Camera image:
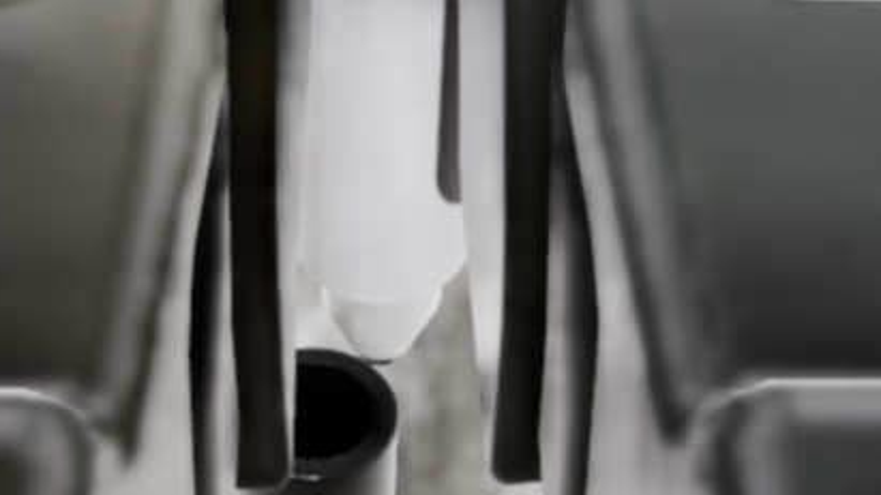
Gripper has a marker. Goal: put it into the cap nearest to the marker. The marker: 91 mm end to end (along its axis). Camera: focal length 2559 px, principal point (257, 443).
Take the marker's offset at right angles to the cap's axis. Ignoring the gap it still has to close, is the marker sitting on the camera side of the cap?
No
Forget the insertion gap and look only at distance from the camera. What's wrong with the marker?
Too far from the camera.
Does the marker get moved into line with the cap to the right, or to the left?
left
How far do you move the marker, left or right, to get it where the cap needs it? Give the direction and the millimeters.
4 mm left
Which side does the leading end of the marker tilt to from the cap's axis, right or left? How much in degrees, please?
right, 1 degree
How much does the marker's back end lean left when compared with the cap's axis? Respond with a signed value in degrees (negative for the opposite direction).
1
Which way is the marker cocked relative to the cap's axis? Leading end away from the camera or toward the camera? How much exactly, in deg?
away, 12 degrees
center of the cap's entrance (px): (313, 410)
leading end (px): (380, 362)
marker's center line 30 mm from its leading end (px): (385, 76)
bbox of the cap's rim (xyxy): [250, 362, 376, 459]
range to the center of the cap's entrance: 15.2 cm
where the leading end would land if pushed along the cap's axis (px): (379, 373)
